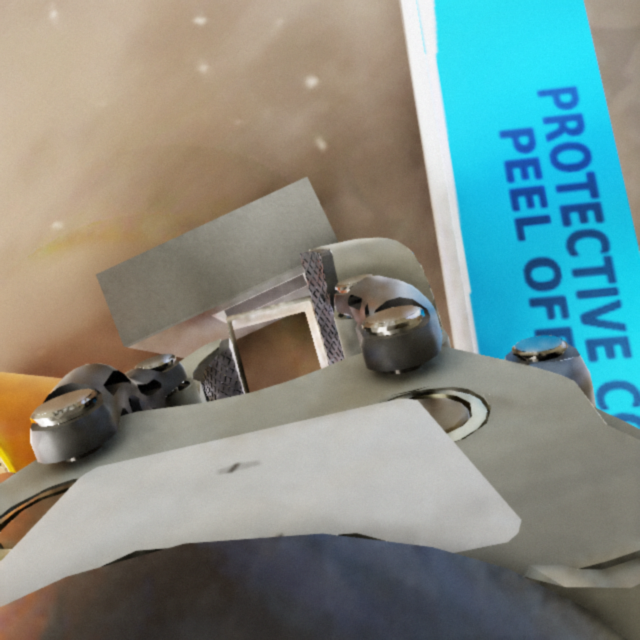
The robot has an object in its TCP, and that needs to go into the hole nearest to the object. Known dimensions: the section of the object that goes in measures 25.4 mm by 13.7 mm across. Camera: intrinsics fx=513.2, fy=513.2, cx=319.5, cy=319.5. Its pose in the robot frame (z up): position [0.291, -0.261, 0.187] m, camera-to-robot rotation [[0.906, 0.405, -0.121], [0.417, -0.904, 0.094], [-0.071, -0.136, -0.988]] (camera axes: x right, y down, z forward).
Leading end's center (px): [269, 311]
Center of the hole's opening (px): [263, 298]
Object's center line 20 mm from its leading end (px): [287, 377]
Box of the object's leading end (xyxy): [225, 294, 313, 326]
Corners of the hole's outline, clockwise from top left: [215, 314], [302, 274], [307, 285], [228, 321]
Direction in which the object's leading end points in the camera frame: [-0.28, -0.94, 0.17]
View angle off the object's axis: 77.9°
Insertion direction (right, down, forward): [-0.41, -0.90, 0.15]
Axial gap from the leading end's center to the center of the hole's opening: 0.0040 m
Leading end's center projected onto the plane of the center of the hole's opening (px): [263, 298]

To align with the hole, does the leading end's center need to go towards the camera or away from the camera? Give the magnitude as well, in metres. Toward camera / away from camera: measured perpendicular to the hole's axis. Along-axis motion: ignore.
Away, 0.0002 m

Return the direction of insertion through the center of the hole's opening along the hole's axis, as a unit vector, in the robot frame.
[-0.76, 0.65, 0.00]

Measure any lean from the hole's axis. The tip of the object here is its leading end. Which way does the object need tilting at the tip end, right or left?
Left

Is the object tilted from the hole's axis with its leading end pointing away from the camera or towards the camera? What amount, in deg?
Away, 0.2°

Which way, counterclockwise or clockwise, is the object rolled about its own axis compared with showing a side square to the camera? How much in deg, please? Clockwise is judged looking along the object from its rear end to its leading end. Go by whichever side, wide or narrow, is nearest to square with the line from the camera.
Clockwise, 5.4°

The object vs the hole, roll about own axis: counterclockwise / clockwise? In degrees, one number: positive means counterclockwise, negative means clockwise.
-12.3

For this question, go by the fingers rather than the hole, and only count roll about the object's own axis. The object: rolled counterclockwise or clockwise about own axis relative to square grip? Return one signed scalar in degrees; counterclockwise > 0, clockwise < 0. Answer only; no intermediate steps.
-10.1

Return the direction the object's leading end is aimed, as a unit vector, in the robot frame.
[-0.66, 0.75, -0.02]

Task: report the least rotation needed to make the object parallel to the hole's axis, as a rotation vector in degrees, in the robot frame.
[1, 1, 8]
